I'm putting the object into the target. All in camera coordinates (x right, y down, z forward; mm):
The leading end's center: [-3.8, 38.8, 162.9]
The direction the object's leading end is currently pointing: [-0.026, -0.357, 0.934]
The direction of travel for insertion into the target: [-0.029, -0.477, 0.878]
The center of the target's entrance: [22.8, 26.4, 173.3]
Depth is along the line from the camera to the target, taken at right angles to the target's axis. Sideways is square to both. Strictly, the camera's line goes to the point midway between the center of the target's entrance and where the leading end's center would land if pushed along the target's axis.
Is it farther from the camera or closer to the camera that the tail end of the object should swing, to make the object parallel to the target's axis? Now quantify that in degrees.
farther, 8°

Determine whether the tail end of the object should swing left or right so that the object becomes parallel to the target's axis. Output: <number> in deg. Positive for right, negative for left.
-1

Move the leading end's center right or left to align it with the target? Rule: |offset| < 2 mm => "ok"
right

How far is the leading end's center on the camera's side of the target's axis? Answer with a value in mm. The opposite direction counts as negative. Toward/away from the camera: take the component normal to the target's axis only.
-2.6
